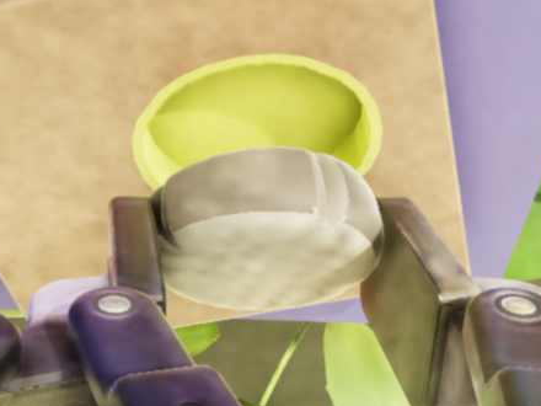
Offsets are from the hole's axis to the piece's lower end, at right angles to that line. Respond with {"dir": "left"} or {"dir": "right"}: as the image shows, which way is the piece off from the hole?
{"dir": "left"}
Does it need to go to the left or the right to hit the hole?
right
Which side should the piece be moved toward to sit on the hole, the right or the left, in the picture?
right
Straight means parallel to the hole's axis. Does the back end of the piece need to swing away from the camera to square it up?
No
